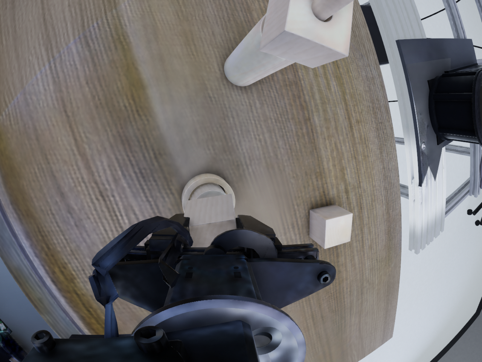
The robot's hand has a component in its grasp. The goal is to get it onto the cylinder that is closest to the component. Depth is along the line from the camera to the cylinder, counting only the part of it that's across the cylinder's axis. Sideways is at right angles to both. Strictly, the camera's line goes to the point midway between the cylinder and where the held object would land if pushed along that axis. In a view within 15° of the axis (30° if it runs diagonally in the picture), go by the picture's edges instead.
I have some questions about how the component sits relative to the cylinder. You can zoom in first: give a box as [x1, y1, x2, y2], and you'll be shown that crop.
[170, 160, 270, 260]
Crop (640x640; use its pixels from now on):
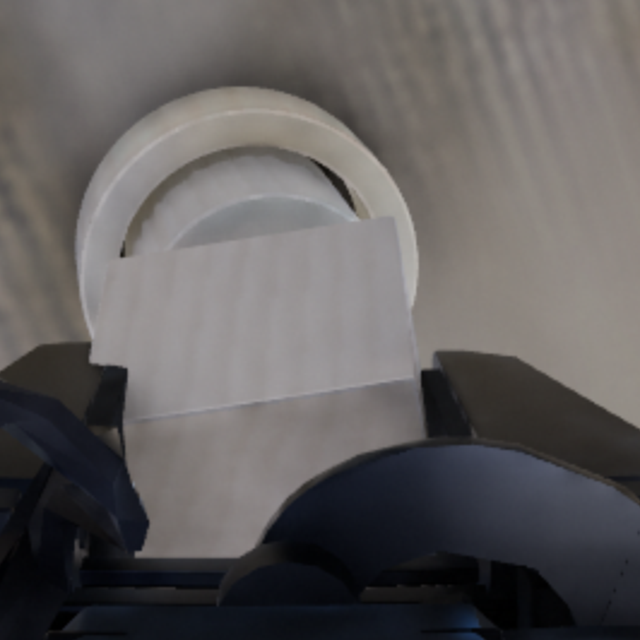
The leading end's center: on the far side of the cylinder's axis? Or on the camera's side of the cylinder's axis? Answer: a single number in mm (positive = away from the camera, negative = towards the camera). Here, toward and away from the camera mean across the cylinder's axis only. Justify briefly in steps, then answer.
Leading end at (276, 358), cylinder at (271, 320)
Gap along the axis ≈ 12.9 mm
Pushed straight on, it lands at (258, 318)
Its miss has a component of 6.8 px towards the camera
Scale that way ≈ 8.39 px/mm
Offset = 6.8 / 8.39 = 0.8 mm
=> -0.8
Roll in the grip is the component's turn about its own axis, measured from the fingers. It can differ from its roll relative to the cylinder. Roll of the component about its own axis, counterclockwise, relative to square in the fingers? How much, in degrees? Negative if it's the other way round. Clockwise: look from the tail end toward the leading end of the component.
10
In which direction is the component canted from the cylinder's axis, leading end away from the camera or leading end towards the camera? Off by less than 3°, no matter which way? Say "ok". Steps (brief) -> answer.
Leading end at (276, 358)
20 mm back along its center line: (276, 473)
If it were straight, that would be at (309, 432)
The difference has a component of 27.4 px away from the camera
At about 9.7 px/mm, that's 27.4 / 9.7 = 2.8 mm
Its tail end leans asin(2.8 / 20) = 8° that way, so its leading end points towards the camera
=> Towards
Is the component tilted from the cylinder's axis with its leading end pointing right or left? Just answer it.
Right
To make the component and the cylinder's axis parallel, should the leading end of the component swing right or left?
Left
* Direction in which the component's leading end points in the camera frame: [-0.10, -0.42, 0.90]
